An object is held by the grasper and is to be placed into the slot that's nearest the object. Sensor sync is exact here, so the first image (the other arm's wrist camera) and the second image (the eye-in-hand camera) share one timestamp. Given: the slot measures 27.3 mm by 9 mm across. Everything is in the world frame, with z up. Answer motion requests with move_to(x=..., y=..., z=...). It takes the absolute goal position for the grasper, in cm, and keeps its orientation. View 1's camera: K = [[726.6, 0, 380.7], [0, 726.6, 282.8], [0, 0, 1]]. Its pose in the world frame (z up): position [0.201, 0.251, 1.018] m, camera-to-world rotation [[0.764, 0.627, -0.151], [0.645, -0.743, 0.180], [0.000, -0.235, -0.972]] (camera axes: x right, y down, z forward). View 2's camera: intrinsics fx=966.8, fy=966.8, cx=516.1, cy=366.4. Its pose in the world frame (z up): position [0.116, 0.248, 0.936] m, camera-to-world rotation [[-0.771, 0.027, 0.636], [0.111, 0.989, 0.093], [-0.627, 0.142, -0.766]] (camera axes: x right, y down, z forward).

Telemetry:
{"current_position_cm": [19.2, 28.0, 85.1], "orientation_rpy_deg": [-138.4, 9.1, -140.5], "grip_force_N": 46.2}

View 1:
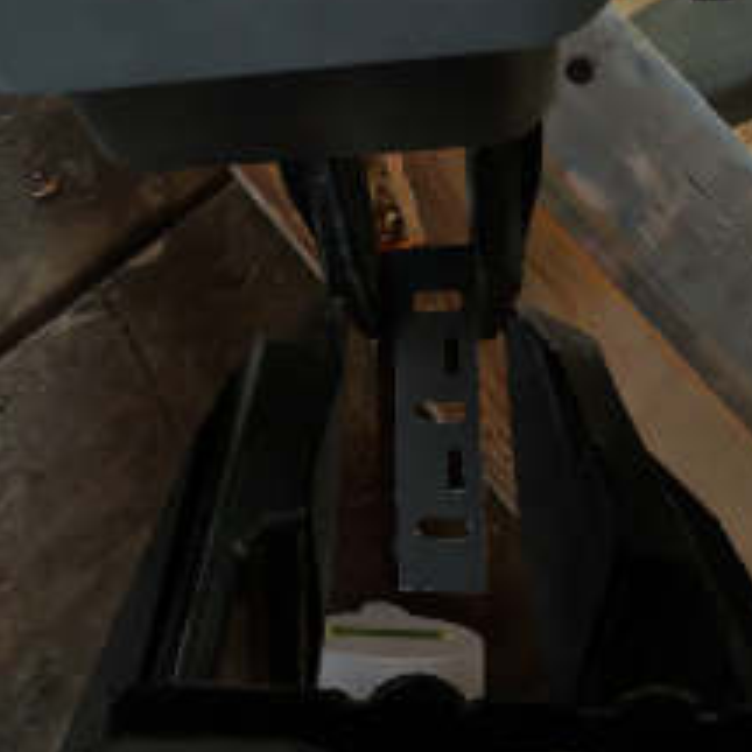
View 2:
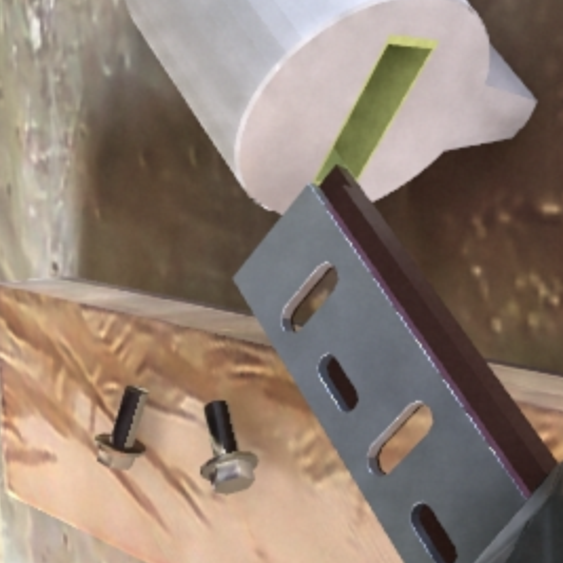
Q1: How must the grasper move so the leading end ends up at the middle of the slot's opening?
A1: move_to(x=19.3, y=26.4, z=83.2)
